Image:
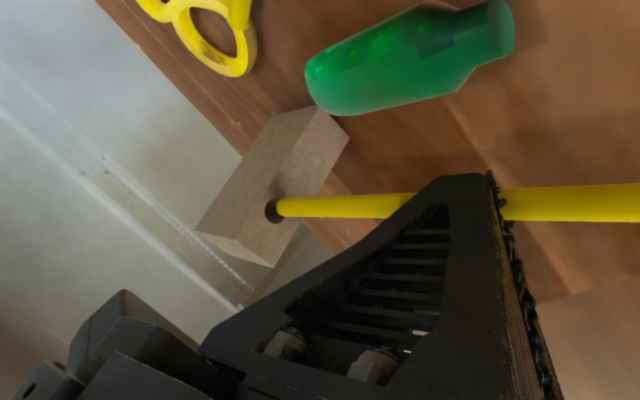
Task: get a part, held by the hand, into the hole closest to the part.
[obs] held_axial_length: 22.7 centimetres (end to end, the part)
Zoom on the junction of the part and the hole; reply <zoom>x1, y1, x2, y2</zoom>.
<zoom>240, 160, 340, 260</zoom>
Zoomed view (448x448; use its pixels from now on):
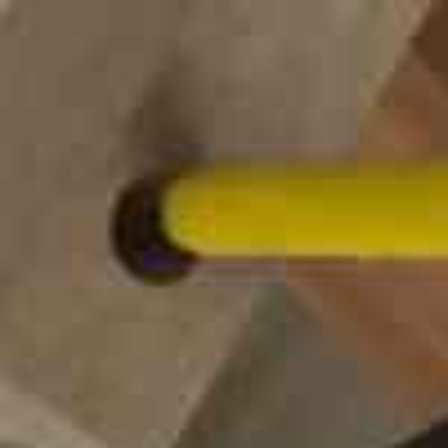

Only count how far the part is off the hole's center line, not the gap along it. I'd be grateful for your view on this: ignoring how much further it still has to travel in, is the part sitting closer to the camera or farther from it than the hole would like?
farther

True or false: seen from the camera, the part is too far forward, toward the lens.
False

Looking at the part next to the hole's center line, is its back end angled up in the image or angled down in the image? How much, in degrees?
3° up

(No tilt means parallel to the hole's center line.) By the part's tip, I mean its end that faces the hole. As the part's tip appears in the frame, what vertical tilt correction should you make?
Tip tilted up

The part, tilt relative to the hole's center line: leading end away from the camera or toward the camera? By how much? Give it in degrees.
3° toward

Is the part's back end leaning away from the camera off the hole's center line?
yes

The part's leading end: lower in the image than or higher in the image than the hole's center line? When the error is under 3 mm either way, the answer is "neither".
neither

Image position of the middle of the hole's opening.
[159, 229]

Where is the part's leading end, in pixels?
[185, 211]

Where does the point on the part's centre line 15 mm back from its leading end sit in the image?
[283, 211]

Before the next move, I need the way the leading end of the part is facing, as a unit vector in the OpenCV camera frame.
[-0.66, 0.01, 0.75]

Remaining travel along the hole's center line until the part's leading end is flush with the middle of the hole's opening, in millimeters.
1.4 mm

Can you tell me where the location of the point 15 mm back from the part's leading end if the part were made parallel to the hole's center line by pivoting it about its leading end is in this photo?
[276, 219]

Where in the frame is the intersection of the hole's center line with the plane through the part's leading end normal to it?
[167, 229]

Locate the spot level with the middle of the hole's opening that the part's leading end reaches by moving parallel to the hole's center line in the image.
[177, 211]
